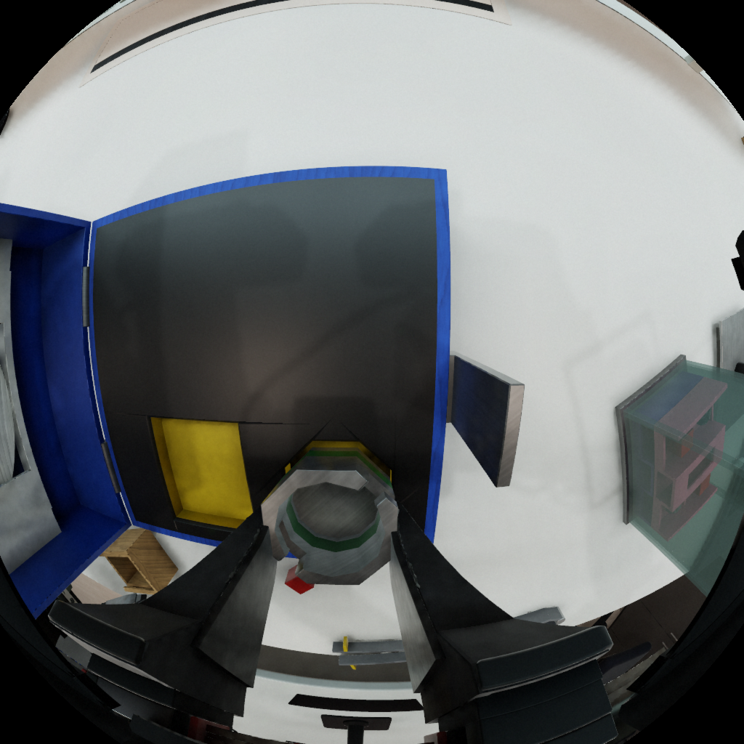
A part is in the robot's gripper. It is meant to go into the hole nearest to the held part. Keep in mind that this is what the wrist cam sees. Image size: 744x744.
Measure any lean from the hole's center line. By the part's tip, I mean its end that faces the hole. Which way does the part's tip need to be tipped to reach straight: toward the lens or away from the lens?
Toward the lens, by 11.9°.

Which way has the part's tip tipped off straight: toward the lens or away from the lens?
Away from the lens, by 11.9°.
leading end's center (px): (336,497)
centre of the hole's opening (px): (337,490)
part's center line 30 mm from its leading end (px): (328,533)
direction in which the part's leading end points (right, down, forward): [-0.03, 0.02, 1.00]
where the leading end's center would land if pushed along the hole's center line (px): (337,491)
